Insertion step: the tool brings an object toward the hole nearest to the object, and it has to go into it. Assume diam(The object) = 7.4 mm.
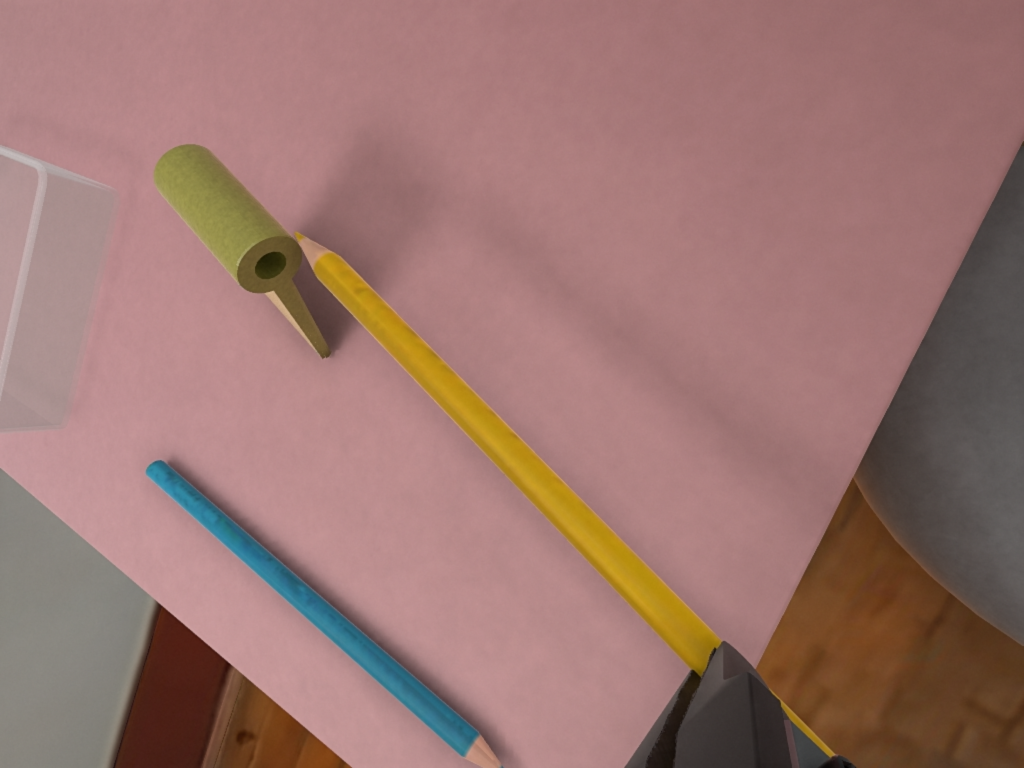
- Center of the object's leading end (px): [295, 232]
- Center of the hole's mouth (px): [270, 265]
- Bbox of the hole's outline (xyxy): [254, 251, 286, 279]
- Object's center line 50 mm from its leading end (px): [426, 366]
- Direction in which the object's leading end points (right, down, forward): [-0.68, -0.66, 0.31]

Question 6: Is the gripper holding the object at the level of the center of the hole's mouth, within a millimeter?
Yes
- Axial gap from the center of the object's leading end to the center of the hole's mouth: 0 mm
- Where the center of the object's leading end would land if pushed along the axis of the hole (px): [294, 232]

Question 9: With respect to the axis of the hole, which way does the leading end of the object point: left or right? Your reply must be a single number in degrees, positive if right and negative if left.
0

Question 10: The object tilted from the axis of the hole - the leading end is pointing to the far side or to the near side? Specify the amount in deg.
Far side, 1 degree

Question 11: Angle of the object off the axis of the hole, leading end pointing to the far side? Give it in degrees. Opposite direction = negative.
1

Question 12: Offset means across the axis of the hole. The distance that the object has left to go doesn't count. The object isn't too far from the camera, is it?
No, it isn't.

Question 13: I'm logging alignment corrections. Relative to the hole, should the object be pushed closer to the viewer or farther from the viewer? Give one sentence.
It should be pushed farther from the viewer.
